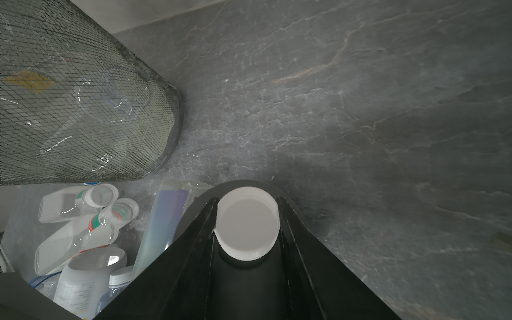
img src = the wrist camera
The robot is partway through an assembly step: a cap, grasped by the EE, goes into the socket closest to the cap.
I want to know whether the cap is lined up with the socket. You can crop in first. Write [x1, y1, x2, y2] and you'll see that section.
[160, 180, 300, 320]
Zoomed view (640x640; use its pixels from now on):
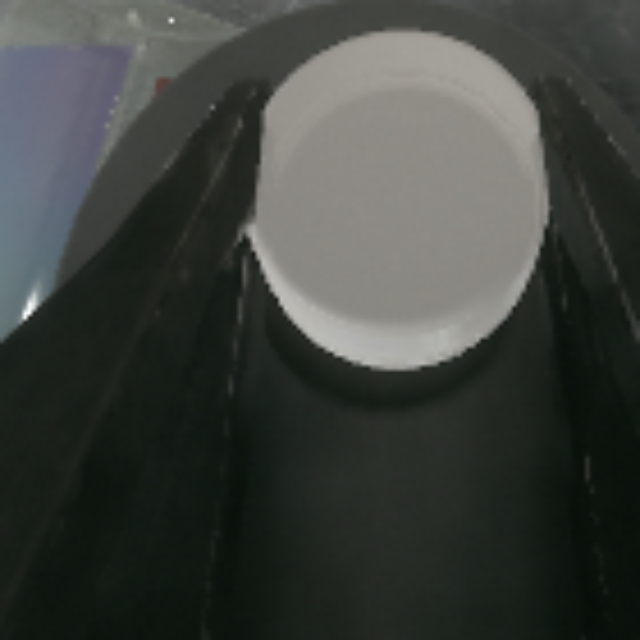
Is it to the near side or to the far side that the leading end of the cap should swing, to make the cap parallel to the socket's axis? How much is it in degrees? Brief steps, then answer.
Leading end at [401, 205]
10 mm back along its center line: [399, 176]
If it were straight, that would be at [405, 175]
The difference has a component of 2.2 px to the near side
At about 7.34 px/mm, that's 2.2 / 7.34 = 0.3 mm
Its rear end leans asin(0.3 / 10) = 2° that way, so its leading end points to the far side
=> Near side, 2°
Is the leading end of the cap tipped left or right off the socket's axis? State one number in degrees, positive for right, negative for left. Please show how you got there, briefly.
Leading end at [401, 205]
10 mm back along its center line: [399, 176]
If it were straight, that would be at [405, 175]
The difference has a component of 5.9 px left
At about 7.48 px/mm, that's 5.9 / 7.48 = 0.8 mm
Its rear end leans asin(0.8 / 10) = 5° that way, so its leading end points right
=> 5
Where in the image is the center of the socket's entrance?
[390, 246]
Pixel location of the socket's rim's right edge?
[524, 265]
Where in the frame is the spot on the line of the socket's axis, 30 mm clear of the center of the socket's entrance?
[400, 164]
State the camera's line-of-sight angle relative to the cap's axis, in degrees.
21°
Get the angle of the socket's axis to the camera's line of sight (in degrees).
19°
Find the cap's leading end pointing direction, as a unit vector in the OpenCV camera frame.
[-0.01, 0.69, 0.73]
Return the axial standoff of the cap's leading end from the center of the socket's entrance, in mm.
17.5 mm
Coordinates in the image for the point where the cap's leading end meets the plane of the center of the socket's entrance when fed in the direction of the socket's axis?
[395, 248]
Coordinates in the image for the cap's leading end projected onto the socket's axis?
[395, 203]
